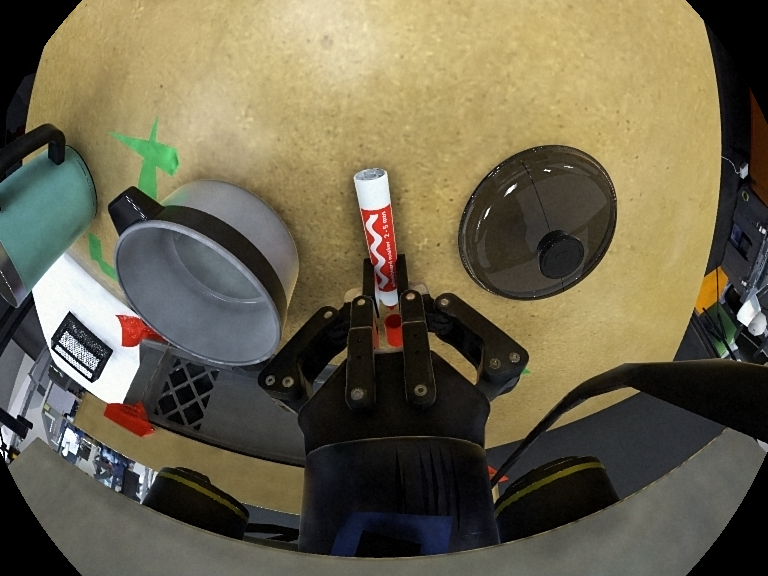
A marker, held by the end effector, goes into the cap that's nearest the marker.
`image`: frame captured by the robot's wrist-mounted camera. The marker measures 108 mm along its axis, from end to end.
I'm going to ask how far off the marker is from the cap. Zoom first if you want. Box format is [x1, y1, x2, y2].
[340, 250, 440, 350]
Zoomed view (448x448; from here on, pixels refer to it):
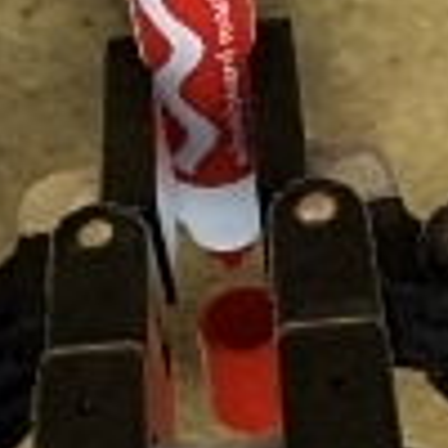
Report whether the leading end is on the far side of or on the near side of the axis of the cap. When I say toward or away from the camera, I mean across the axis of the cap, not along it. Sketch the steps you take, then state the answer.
Leading end at [232, 262], cap at [243, 320]
Gap along the axis ≈ 12.5 mm
Pushed straight in, it lands at [240, 309]
Its miss has a component of 11.2 px to the far side
Scale that way ≈ 4.29 px/mm
Offset = 11.2 / 4.29 = 2.6 mm
Final answer: far side
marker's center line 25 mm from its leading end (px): [216, 158]
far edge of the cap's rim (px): [239, 292]
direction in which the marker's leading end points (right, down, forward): [0.13, 0.71, 0.70]
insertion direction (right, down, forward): [0.13, 0.72, 0.68]
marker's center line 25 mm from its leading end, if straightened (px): [214, 156]
